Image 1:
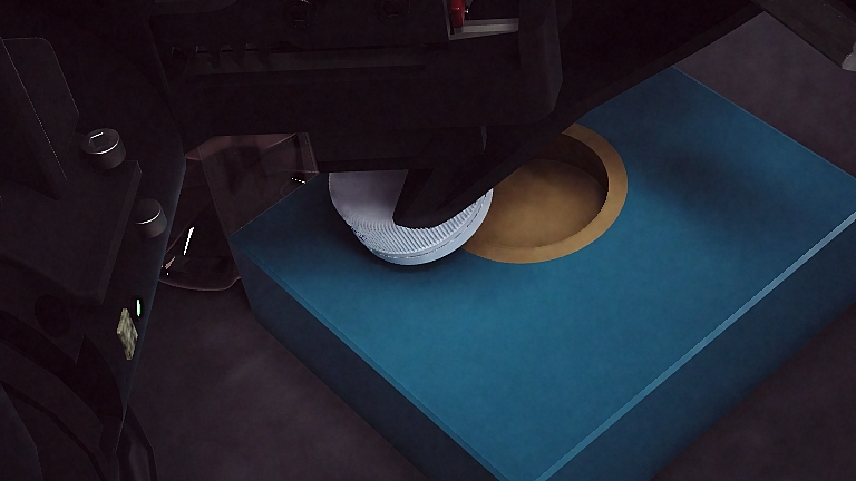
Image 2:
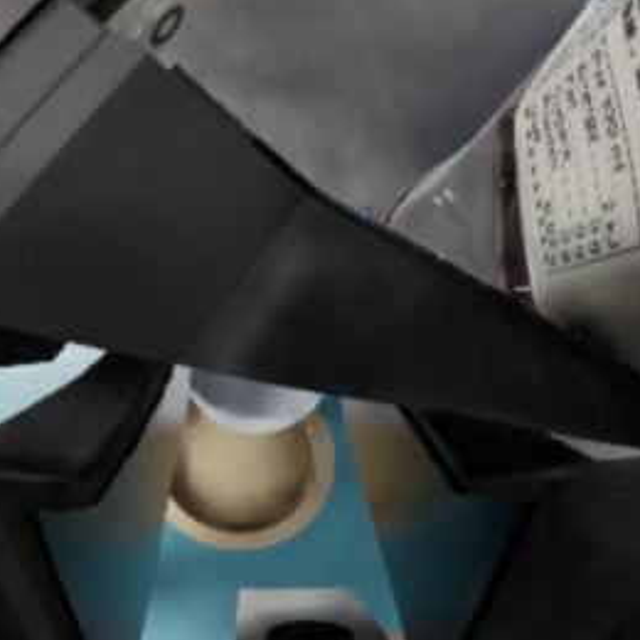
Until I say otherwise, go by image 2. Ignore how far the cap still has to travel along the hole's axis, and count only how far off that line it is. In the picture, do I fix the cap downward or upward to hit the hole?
Fix it downward in the picture.

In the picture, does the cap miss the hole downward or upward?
It misses upward in the picture.

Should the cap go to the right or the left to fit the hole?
It should go to the left.

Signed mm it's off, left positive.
-3.8 mm

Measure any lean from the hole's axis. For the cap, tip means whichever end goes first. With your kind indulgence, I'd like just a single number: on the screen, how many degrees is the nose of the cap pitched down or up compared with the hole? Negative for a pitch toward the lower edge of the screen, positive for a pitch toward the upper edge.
-16°

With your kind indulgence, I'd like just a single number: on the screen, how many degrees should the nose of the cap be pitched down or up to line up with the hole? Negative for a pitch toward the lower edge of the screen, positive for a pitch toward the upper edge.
+16°

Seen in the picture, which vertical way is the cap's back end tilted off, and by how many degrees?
Up, 16°
